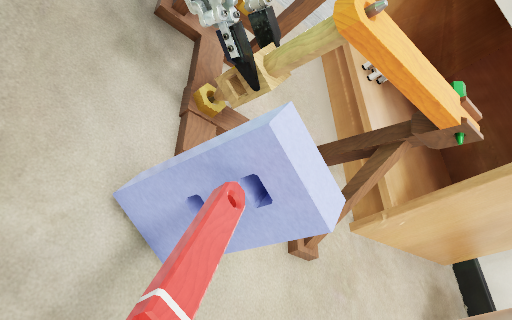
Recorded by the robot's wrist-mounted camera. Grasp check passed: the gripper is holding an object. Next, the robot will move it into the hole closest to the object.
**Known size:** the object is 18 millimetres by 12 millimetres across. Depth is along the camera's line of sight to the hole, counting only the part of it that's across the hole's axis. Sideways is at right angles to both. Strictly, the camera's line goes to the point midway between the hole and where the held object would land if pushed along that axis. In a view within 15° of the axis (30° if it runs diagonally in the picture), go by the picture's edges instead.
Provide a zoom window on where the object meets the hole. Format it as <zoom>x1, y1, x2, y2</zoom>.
<zoom>140, 130, 300, 290</zoom>
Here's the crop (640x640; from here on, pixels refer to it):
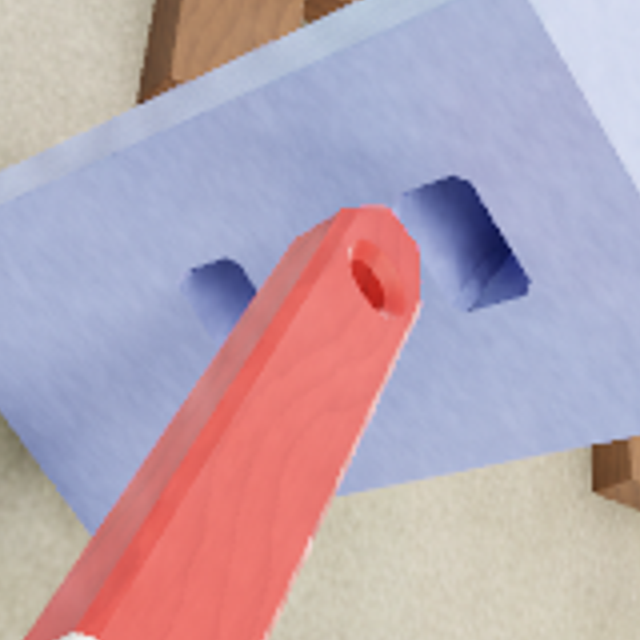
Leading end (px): (375, 242)
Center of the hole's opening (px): (460, 245)
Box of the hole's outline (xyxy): [384, 170, 537, 315]
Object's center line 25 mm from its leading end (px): (326, 328)
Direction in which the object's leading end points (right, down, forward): [0.20, -0.37, 0.91]
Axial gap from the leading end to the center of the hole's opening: 12 mm
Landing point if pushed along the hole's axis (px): (413, 198)
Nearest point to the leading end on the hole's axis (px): (424, 290)

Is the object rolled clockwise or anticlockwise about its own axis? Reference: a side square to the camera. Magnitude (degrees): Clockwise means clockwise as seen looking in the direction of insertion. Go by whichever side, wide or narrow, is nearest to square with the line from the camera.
26° clockwise

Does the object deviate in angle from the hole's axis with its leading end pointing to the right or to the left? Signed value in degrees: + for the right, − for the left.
-7

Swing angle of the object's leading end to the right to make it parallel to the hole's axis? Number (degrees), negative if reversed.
7

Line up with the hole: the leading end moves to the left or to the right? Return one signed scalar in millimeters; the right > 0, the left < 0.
10

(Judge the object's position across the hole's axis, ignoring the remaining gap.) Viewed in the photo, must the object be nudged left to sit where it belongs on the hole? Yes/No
No

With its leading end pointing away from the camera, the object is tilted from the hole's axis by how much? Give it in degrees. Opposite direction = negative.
14

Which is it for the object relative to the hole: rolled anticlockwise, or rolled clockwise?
Anticlockwise

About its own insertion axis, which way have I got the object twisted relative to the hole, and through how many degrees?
Counterclockwise, through 6 degrees.
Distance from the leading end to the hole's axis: 10 mm
